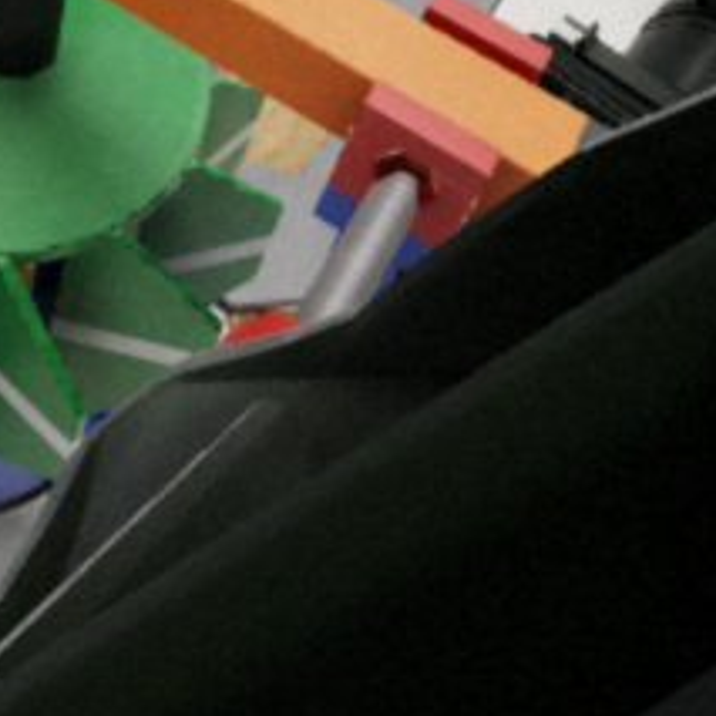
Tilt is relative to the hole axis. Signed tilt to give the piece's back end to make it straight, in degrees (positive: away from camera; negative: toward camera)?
+11.3°

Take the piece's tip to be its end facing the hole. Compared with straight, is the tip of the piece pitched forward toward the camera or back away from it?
The tip is pitched back away from the camera.

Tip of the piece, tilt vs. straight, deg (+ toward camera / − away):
-11.3°

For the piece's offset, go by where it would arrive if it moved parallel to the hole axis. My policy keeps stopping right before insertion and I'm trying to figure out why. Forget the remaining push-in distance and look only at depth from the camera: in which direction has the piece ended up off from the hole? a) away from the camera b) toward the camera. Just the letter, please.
b
